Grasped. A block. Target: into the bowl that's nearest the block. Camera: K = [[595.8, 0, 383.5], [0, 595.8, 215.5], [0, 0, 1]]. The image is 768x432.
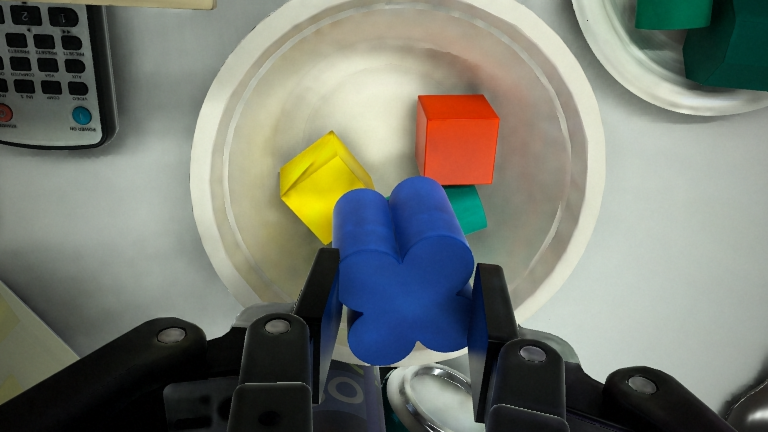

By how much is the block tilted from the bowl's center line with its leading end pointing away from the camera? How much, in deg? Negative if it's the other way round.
-2
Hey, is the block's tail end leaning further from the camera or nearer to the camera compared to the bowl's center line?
Further
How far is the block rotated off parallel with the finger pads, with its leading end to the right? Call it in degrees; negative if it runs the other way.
-8
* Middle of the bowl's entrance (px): [401, 193]
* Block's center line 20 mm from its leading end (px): [401, 264]
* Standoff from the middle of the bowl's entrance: 34.2 mm
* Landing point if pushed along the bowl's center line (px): [386, 196]
